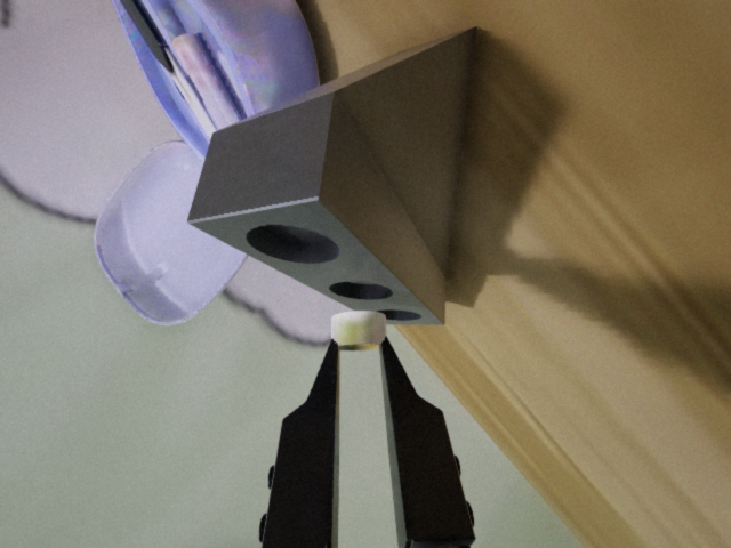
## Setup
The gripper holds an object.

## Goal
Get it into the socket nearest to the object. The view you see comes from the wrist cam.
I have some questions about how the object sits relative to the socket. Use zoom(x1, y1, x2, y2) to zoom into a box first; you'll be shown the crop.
zoom(320, 240, 440, 360)
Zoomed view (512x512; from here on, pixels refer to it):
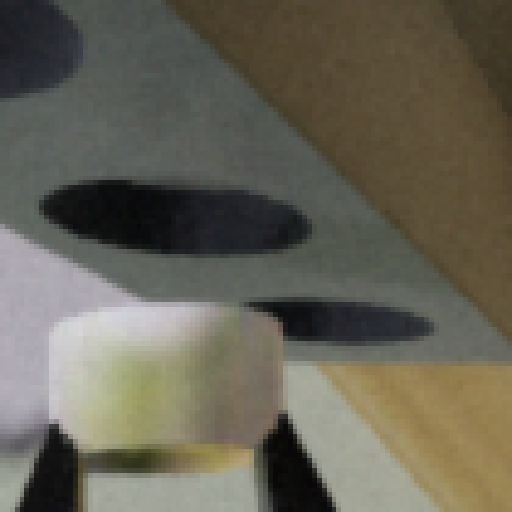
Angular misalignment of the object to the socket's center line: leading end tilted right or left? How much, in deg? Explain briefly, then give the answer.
Leading end at (165, 331)
10 mm back along its center line: (169, 450)
If it were straight, that would be at (155, 450)
The difference has a component of 14.6 px right
At about 12.11 px/mm, that's 14.6 / 12.11 = 1.2 mm
Its tail end leans asin(1.2 / 10) = 7° that way, so its leading end points left
Final answer: 7° left
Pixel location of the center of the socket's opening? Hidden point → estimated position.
(176, 221)
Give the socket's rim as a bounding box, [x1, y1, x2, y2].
[40, 179, 312, 256]
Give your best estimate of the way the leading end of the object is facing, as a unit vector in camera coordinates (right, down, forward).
[-0.04, -0.94, 0.35]
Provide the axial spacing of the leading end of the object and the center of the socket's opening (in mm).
9.6
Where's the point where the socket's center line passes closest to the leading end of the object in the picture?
(166, 330)
